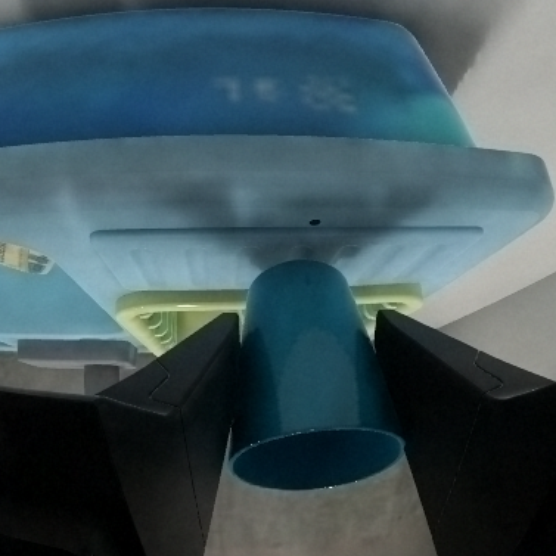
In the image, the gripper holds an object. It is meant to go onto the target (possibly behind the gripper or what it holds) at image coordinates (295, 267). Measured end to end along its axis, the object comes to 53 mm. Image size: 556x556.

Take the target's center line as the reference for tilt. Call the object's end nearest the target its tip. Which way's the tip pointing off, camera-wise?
Away from the camera.

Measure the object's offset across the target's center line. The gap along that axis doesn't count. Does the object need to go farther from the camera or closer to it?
Farther from the camera, by 9.0 mm.

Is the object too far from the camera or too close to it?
Too close to the camera, by 9.0 mm.
